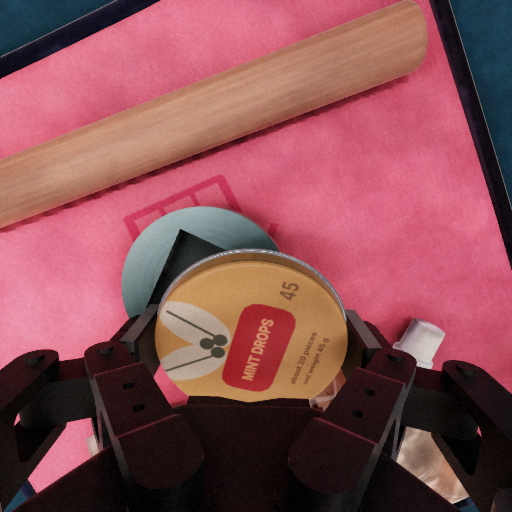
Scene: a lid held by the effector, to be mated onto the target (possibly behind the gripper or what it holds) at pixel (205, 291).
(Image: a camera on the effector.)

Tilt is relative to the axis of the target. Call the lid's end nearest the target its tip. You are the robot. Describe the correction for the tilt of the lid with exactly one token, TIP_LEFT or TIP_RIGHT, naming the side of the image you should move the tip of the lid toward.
TIP_RIGHT
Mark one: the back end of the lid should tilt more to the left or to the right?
left
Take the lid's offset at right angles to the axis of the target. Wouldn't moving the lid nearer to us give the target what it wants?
Yes
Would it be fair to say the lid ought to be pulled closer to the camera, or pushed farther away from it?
pulled
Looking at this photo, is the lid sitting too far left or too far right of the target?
It's sitting too far right.
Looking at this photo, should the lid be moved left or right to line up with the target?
It should be moved left.
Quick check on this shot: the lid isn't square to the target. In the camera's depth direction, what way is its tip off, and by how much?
Toward the camera, 14°
